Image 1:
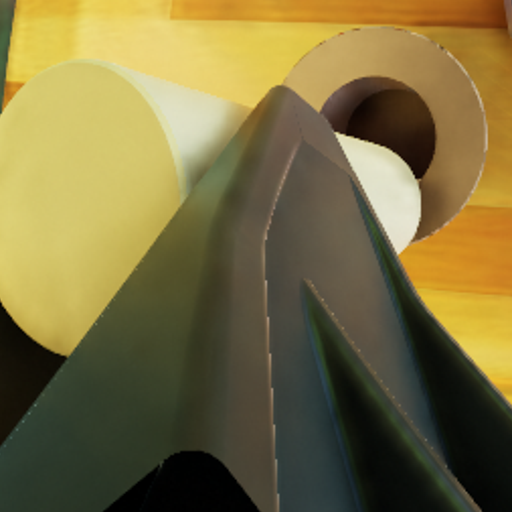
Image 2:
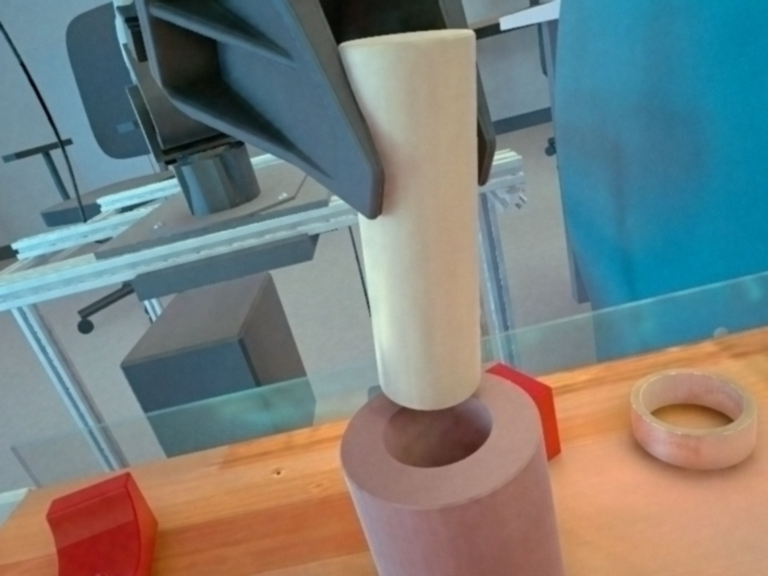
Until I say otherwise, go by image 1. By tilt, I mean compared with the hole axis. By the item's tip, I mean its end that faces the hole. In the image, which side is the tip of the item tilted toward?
Right
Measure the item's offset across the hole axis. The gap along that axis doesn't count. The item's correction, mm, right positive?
2.4 mm
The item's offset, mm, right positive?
-2.4 mm
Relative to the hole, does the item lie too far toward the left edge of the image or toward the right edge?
It lies too far toward the left edge.
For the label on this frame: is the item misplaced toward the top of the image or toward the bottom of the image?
Bottom
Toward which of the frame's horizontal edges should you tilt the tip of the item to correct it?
Toward the top edge
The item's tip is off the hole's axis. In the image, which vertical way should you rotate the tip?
Up
